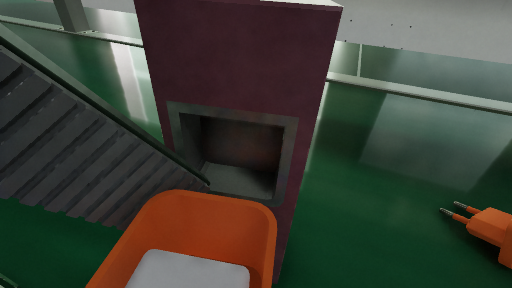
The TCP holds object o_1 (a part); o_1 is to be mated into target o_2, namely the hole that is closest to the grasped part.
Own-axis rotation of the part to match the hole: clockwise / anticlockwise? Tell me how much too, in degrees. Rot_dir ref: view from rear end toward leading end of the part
Clockwise, 1°

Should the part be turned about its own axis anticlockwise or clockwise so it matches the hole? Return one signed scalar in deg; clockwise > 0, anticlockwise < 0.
1

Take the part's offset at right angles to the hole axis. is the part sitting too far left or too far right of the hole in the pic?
too far right

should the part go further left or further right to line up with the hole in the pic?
further left

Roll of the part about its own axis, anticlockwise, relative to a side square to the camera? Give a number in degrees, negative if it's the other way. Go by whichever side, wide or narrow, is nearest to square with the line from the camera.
13

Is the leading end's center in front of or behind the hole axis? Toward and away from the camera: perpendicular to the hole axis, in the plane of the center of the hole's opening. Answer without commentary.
Behind

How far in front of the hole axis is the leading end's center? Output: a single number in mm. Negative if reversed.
-10.0
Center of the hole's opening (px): [231, 160]
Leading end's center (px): [219, 231]
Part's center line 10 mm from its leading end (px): [208, 264]
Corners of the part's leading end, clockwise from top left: [167, 187], [269, 203], [261, 266], [183, 251]
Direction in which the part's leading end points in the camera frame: [0.16, -0.57, 0.81]
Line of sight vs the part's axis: 59°
